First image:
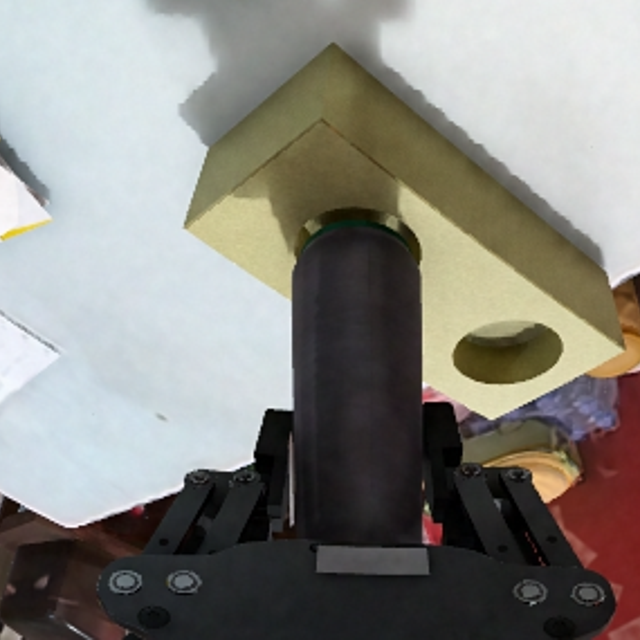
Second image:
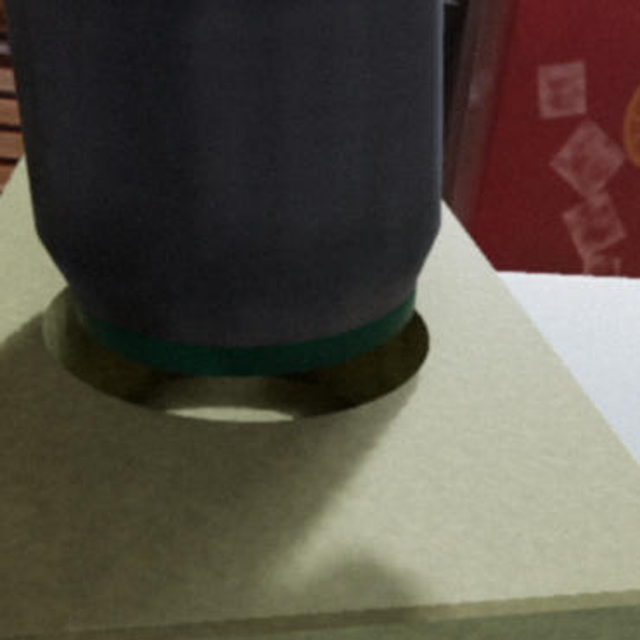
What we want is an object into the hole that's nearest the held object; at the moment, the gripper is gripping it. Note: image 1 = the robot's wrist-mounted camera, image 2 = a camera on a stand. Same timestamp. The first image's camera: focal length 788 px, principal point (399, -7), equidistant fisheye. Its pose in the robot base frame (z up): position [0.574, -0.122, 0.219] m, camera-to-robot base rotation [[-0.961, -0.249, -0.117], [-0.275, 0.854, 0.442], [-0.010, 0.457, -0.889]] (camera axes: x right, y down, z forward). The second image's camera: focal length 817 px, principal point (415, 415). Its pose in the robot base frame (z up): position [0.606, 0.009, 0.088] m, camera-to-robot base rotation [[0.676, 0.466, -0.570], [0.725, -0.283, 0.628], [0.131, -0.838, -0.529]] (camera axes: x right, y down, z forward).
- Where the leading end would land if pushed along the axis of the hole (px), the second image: (251, 317)
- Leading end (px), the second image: (252, 292)

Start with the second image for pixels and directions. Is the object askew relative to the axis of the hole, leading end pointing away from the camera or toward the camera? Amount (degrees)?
0°
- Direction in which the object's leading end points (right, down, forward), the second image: [-0.05, 0.83, 0.55]
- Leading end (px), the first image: (356, 261)
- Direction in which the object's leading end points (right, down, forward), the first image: [-0.05, -0.40, 0.91]
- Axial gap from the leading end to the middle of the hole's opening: 3 mm

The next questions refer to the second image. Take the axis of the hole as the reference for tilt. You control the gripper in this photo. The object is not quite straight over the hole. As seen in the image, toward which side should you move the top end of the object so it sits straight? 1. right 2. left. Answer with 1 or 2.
1

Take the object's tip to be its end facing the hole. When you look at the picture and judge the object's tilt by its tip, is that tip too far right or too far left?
The tip is too far right.
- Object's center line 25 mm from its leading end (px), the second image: (235, 34)
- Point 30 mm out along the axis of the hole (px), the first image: (352, 328)
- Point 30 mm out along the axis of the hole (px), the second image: (253, 9)
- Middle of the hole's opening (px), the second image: (245, 318)
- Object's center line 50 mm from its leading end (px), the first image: (357, 389)
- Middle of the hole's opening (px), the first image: (357, 253)
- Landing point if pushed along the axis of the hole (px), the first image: (356, 255)

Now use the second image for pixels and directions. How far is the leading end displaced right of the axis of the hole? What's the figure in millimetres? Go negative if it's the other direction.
1

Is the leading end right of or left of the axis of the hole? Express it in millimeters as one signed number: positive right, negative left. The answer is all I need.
1
